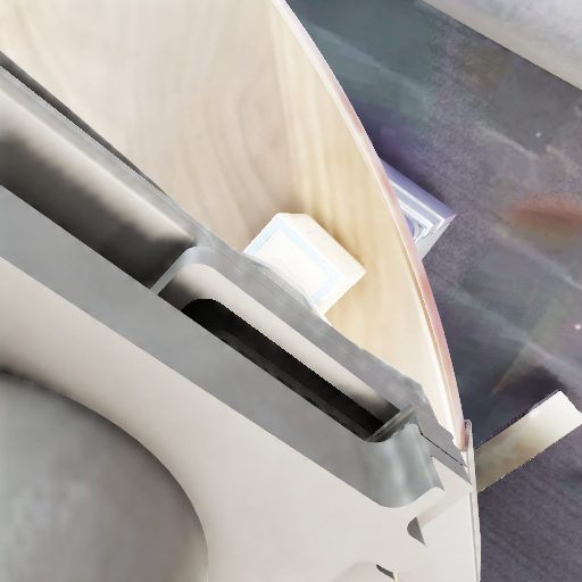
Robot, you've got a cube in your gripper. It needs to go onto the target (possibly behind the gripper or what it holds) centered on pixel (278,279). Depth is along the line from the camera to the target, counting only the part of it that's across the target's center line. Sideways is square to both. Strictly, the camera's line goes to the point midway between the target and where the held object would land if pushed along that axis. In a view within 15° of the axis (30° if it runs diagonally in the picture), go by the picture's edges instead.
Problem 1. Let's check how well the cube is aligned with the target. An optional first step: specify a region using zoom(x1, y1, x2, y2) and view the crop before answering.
zoom(90, 180, 400, 490)
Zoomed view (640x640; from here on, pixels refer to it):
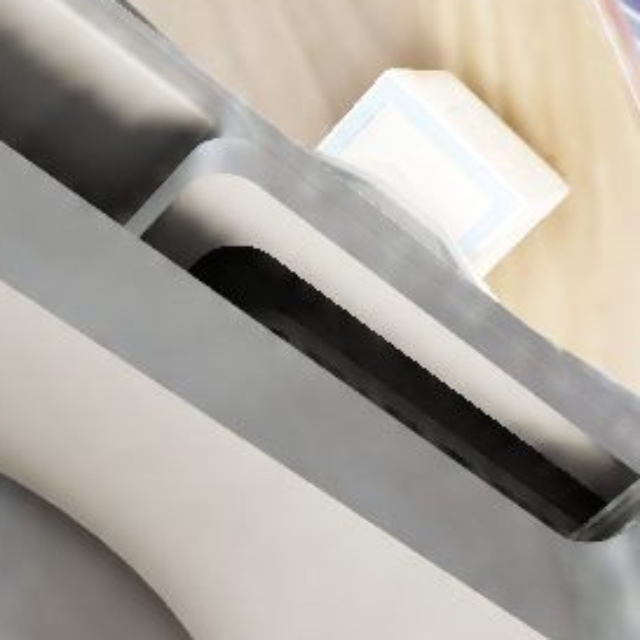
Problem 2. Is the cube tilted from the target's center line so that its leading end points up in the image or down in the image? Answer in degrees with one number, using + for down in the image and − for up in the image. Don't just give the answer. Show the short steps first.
Leading end at (381, 301)
10 mm back along its center line: (352, 309)
If it were straight, that would be at (356, 316)
The difference has a component of 7.9 px up in the image
At about 7.22 px/mm, that's 7.9 / 7.22 = 1.1 mm
Its rear end leans asin(1.1 / 10) = 6° that way, so its leading end points down in the image
=> 6
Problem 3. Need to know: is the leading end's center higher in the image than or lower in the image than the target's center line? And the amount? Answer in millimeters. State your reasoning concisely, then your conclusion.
Leading end at (381, 301), target at (389, 205)
Gap along the axis ≈ 4.1 mm
Pushed straight on, it lands at (391, 295)
Its miss has a component of 81.0 px down in the image
Scale that way ≈ 6.74 px/mm
Offset = 81.0 / 6.74 = 12.0 mm
=> 12.0 mm lower
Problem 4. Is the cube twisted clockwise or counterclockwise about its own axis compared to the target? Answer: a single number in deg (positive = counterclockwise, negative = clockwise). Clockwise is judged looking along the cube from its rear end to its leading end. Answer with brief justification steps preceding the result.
Across its leading end, its midline runs from (322, 219) to (442, 385)
Matched to the target, that would run from (315, 226) to (449, 378)
So it's rolled about 6° clockwise
=> -6
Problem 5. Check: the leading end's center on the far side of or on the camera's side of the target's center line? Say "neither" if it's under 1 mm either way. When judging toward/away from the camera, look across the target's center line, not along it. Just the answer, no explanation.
Far side
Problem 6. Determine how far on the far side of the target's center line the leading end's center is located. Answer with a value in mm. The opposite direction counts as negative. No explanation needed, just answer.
6.3
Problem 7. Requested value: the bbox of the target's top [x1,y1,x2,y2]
[267, 68, 521, 336]
